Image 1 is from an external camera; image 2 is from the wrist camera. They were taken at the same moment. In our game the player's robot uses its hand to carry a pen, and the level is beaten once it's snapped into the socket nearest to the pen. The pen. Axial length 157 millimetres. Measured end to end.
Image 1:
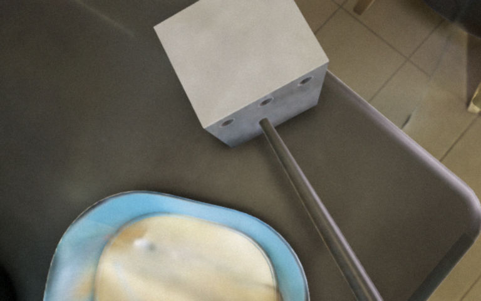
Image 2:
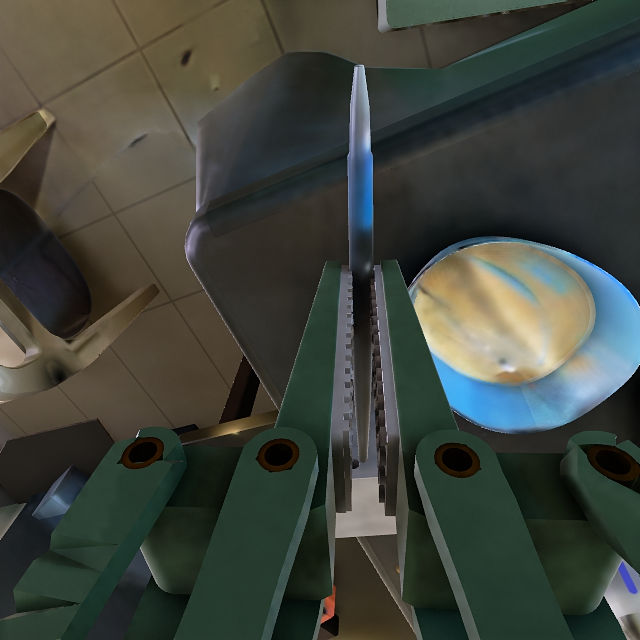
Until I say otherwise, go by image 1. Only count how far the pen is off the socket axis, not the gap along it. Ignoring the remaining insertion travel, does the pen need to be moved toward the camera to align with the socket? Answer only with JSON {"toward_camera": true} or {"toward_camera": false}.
{"toward_camera": false}
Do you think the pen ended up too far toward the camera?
Yes
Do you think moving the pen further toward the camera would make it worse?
Yes
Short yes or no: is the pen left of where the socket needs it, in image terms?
Yes
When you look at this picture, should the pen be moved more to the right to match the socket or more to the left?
right
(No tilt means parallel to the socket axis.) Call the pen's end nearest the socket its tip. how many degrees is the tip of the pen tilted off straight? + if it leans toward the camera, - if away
-10°
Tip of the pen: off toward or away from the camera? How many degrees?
Away, 10°
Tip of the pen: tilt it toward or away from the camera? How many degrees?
Toward, 10°
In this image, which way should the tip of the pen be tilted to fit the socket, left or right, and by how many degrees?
Right, 3 degrees
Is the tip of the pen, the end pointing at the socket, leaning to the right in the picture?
No
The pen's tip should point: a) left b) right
b
